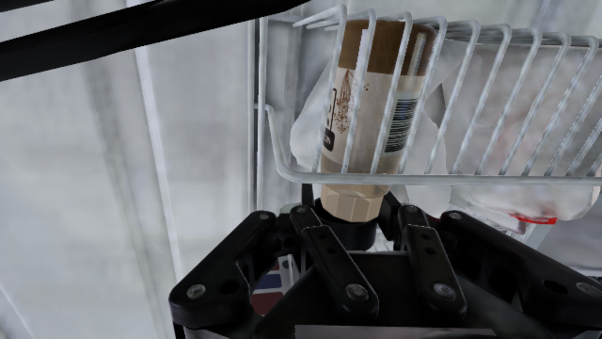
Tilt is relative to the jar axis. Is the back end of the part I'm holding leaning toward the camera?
Yes.
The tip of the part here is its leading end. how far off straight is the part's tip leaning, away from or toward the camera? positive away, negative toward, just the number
+6.2°
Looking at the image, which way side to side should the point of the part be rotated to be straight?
Right
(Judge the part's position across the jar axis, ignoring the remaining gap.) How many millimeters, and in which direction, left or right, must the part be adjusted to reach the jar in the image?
3.3 mm, right
